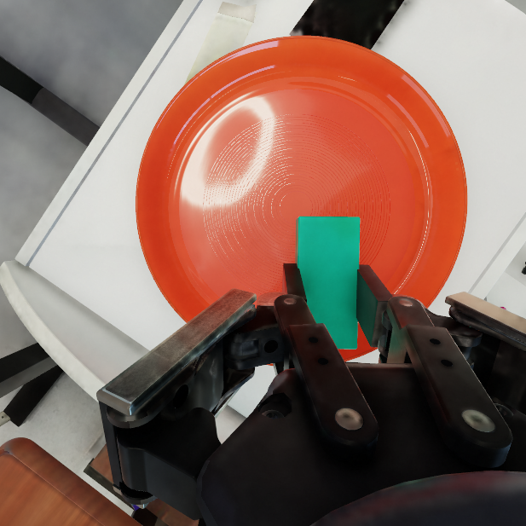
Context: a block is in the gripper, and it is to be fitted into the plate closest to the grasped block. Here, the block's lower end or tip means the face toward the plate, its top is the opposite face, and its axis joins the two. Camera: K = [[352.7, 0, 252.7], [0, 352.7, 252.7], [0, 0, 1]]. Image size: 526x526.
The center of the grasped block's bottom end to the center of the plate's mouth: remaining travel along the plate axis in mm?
Unclear from nearly end-on: probably 7 to 28 mm. A side view would settle it.
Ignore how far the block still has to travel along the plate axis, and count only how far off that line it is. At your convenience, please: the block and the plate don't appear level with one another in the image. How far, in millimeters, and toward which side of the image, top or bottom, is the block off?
Toward the bottom, 39.3 mm
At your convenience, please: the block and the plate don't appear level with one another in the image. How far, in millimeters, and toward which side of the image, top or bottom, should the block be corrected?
Toward the top, 39.3 mm
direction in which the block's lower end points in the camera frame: [0.03, -0.02, 1.00]
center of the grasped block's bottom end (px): (322, 279)
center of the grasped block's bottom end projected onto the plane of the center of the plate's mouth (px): (316, 276)
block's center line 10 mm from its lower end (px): (326, 281)
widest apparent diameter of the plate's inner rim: 324 px
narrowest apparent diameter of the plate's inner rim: 317 px
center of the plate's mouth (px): (297, 205)
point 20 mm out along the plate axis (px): (301, 201)
